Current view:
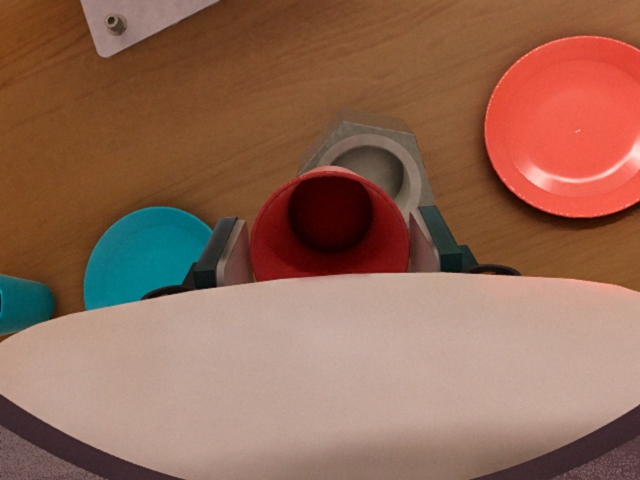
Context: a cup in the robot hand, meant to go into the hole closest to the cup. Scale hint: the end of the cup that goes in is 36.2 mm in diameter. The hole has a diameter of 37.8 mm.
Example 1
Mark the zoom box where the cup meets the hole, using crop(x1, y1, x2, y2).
crop(210, 30, 500, 320)
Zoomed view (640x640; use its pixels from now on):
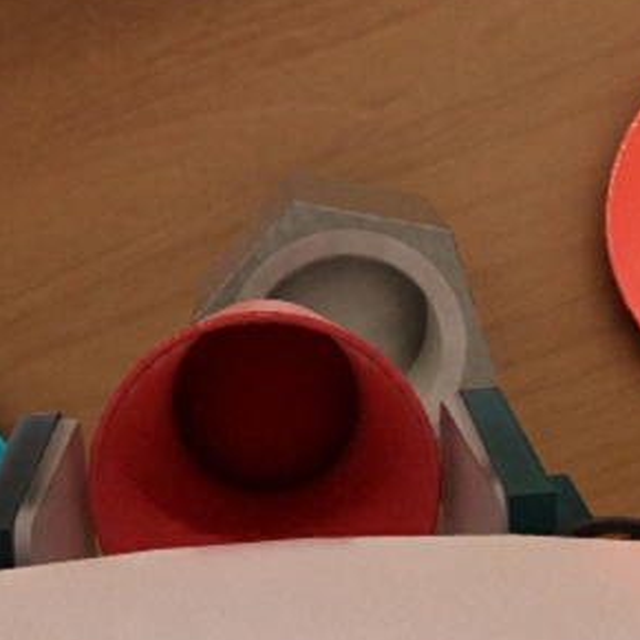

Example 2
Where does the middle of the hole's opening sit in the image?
(345, 350)

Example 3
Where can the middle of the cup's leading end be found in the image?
(265, 398)

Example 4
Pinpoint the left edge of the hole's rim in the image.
(247, 350)

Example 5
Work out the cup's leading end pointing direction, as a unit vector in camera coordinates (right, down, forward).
[0.02, -0.24, 0.97]

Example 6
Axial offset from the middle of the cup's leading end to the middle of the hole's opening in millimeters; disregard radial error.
Can't tell exactly from nearly end-on: probably 34 to 61 mm. A side view would settle it.

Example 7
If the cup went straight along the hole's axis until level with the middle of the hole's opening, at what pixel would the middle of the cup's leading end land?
(266, 321)

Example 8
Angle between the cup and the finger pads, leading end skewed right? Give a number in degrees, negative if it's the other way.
0

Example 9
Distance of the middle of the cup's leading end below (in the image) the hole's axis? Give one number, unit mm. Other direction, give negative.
-5.7

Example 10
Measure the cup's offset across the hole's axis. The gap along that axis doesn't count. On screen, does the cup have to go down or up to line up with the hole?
Down

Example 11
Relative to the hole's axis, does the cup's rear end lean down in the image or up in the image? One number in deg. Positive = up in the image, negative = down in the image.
5

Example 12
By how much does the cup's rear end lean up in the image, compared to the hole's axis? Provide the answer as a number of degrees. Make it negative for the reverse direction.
5
